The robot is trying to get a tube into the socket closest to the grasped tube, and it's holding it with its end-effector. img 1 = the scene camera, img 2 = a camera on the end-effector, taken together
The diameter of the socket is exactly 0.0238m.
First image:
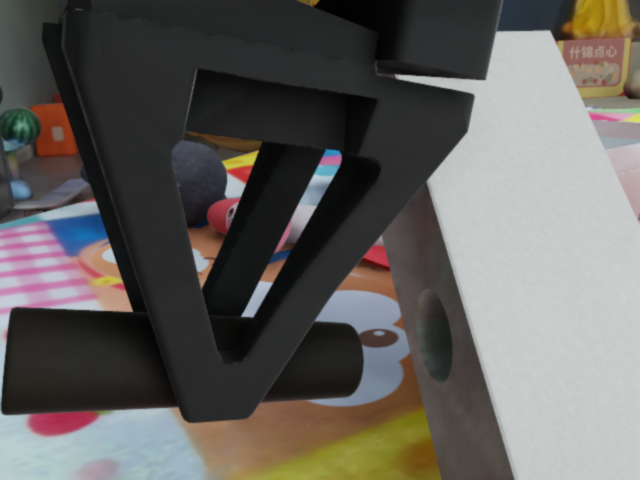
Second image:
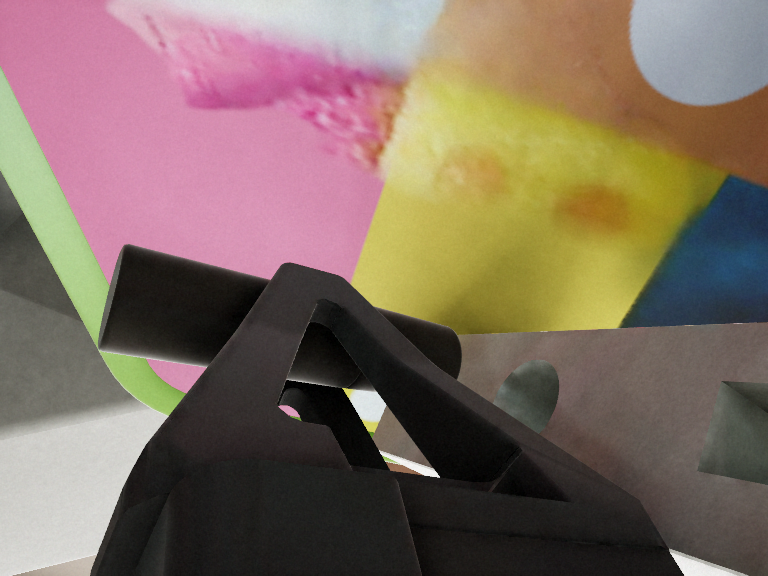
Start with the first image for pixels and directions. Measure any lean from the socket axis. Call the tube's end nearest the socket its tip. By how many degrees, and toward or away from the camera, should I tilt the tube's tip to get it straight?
15 degrees, toward the camera.
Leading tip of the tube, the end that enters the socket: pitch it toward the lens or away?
Toward the lens
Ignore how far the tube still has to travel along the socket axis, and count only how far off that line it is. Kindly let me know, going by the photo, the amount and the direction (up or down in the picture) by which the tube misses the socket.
Down, 3 mm
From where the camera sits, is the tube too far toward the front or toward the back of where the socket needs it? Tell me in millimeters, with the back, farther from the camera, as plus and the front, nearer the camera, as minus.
-2 mm
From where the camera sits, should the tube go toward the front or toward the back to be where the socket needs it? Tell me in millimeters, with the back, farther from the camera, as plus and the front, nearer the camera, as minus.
+2 mm
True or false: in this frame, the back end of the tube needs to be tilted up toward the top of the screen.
False
